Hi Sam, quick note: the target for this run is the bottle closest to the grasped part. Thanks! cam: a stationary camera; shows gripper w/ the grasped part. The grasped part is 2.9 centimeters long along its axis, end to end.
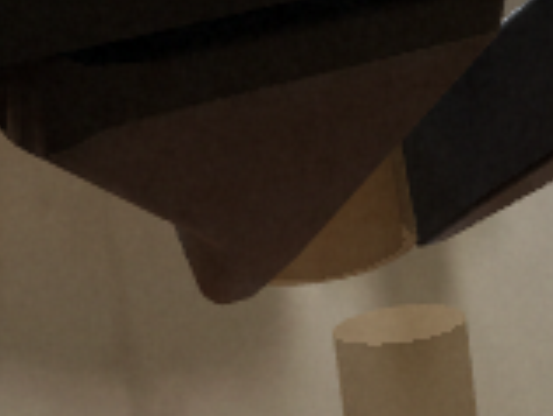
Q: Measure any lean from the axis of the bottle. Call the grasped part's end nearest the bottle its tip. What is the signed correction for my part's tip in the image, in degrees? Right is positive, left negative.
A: -3°
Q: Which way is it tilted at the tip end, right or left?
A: right
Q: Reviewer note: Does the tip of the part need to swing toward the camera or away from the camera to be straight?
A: The tip needs to swing 5° toward the camera.
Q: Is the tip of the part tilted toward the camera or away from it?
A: away
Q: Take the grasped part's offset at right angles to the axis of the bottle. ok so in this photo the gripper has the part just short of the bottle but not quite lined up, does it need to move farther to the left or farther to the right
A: farther to the right
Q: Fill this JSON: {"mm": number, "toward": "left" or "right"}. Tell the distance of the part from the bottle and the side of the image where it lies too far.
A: {"mm": 4.7, "toward": "left"}
